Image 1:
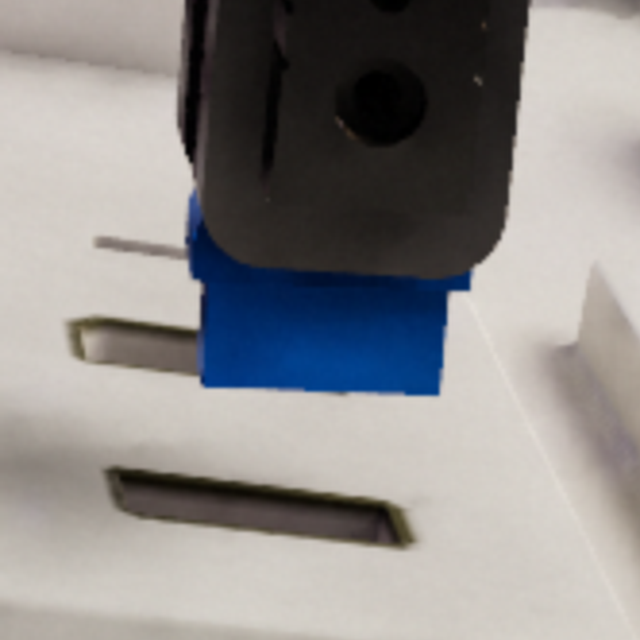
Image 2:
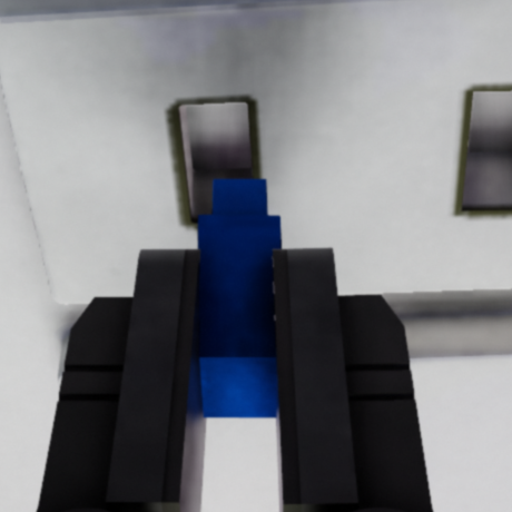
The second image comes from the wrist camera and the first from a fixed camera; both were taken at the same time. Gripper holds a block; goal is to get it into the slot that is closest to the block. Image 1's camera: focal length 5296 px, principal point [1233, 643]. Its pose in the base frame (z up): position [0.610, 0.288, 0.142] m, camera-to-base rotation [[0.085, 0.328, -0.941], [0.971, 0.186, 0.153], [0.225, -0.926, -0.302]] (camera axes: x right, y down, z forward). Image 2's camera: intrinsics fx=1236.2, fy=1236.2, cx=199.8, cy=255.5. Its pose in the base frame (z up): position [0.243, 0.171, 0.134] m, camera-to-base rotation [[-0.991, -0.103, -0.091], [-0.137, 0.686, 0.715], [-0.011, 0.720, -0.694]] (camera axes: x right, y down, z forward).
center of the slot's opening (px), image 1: [259, 507]
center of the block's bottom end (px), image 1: [317, 378]
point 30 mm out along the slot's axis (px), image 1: [329, 122]
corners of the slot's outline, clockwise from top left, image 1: [117, 472], [385, 504], [402, 543], [130, 511]
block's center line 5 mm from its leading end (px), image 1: [323, 314]
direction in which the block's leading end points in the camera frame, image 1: [-0.14, 0.93, 0.34]
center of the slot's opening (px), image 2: [218, 166]
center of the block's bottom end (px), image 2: [242, 235]
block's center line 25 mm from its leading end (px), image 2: [243, 381]
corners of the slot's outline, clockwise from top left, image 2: [177, 106], [247, 102], [255, 220], [191, 224]
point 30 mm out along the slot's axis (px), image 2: [218, 346]
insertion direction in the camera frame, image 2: [0.01, -0.72, 0.69]
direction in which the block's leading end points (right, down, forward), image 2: [0.02, -0.65, 0.76]
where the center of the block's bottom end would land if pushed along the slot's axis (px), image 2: [241, 182]
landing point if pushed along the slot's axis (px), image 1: [295, 500]
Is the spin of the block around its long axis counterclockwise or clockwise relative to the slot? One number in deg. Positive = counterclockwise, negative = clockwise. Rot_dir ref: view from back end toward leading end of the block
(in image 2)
-1
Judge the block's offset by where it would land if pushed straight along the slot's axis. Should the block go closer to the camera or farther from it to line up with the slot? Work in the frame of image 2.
Closer
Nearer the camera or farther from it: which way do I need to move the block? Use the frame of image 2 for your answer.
Nearer the camera.
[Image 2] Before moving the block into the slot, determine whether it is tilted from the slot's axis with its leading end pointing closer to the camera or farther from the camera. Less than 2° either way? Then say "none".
farther
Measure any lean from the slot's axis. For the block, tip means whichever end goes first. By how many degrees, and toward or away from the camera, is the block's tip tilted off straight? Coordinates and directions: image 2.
6 degrees, away from the camera.
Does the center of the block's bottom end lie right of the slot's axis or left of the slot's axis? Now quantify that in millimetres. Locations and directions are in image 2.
right, 3.0 mm
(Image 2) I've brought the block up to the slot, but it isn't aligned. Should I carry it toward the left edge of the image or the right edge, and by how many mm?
The left edge, 3.0 mm
